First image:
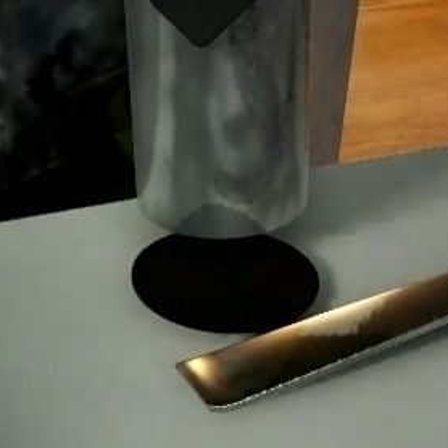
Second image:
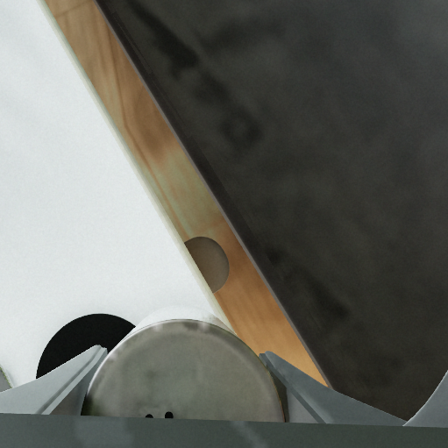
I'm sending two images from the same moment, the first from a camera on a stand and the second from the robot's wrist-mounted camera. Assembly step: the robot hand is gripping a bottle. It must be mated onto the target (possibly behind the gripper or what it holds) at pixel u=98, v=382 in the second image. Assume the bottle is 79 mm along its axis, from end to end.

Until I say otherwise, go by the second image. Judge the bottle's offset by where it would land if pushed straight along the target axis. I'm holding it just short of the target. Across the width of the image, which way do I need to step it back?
To the left.

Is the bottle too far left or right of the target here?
right

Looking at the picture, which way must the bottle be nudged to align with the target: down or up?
Down

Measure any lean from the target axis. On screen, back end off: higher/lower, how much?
Higher, 4°

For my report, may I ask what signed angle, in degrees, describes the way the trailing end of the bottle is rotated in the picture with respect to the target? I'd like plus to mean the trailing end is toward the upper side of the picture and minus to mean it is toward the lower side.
+4°
